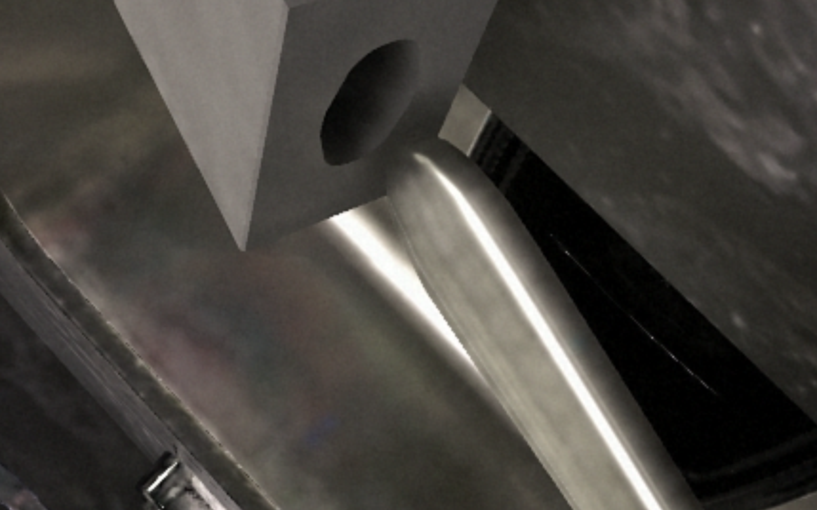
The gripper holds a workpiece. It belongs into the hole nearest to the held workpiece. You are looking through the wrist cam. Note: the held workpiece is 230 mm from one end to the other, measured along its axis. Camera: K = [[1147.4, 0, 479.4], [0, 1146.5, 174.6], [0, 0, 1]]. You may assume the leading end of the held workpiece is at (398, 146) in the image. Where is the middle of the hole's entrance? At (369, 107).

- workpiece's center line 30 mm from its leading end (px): (559, 391)
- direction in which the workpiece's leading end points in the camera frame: [-0.54, -0.80, 0.27]
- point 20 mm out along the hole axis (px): (469, 280)
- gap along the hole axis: 0.0017 m
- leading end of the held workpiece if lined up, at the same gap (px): (378, 121)
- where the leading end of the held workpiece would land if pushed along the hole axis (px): (390, 133)
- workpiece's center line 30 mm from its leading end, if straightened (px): (544, 399)
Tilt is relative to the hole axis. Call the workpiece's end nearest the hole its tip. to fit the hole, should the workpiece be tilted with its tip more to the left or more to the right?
right
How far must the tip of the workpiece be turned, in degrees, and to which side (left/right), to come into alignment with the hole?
3 degrees, right
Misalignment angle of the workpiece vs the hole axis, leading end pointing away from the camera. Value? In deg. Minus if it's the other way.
-2
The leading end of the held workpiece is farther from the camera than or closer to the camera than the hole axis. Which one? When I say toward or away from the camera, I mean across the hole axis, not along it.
farther
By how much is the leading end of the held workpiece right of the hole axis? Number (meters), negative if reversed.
0.0004
